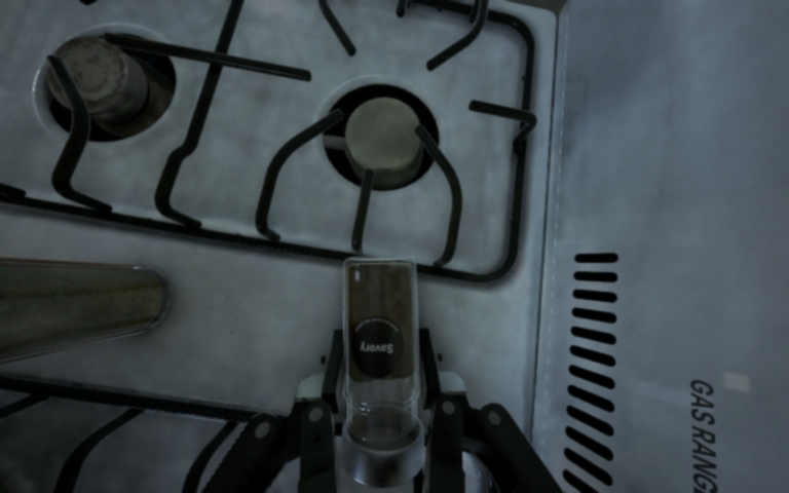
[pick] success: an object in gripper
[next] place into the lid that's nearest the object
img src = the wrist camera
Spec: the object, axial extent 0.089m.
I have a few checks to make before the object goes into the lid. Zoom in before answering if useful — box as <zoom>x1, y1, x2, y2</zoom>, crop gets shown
<zoom>190, 153, 530, 493</zoom>
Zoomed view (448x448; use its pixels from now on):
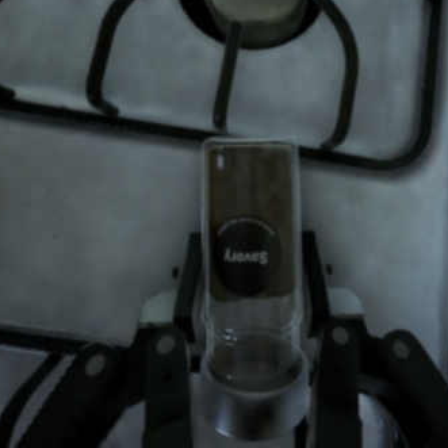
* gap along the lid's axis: 2.9 mm
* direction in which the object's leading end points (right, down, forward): [0.02, 0.99, -0.12]
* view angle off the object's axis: 60°
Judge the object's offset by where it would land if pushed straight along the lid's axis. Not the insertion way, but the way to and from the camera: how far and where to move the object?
1.6 mm closer to the camera
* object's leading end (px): (253, 348)
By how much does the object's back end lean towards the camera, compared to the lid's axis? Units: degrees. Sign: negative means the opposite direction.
+2
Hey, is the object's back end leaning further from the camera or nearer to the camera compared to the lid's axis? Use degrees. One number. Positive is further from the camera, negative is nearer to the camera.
-2
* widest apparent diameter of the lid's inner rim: 95 px
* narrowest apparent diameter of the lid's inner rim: 58 px
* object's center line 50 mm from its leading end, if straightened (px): (258, 225)
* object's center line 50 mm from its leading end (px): (251, 226)
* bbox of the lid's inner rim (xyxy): [207, 333, 302, 391]
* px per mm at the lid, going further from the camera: 1.4
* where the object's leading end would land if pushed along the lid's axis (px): (253, 355)
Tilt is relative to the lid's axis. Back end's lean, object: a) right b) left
b
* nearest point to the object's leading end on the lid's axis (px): (255, 350)
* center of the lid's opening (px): (255, 358)
